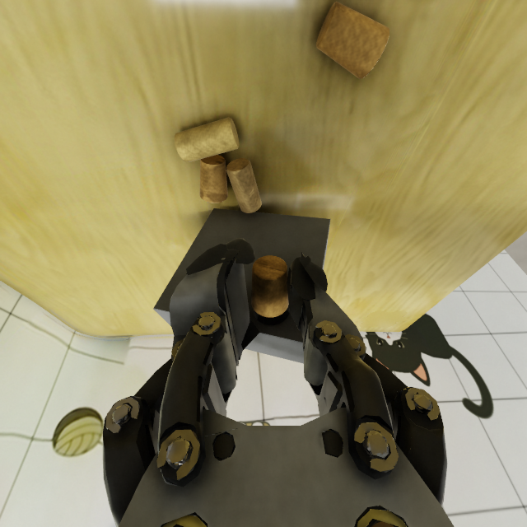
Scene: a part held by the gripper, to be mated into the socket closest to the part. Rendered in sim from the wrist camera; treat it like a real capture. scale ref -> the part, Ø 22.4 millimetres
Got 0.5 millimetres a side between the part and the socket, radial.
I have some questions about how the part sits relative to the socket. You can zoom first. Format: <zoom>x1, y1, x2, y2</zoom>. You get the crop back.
<zoom>230, 250, 330, 350</zoom>
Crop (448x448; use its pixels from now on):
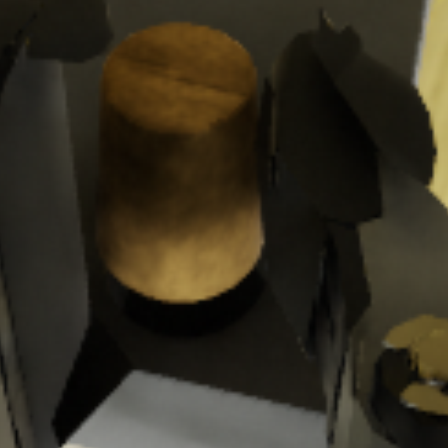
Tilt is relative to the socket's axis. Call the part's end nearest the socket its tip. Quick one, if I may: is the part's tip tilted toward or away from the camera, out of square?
Toward
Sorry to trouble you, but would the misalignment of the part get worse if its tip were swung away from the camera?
No
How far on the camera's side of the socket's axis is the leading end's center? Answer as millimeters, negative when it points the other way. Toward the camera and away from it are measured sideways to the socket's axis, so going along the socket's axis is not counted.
0.0
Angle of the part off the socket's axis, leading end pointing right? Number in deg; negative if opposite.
-6
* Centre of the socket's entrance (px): (186, 258)
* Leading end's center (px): (179, 231)
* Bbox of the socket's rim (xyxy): [103, 185, 270, 338]
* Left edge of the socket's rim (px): (104, 274)
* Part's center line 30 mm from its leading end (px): (178, 76)
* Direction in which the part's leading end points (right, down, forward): [0.02, 0.70, 0.71]
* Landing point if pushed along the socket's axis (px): (185, 258)
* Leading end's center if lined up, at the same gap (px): (181, 230)
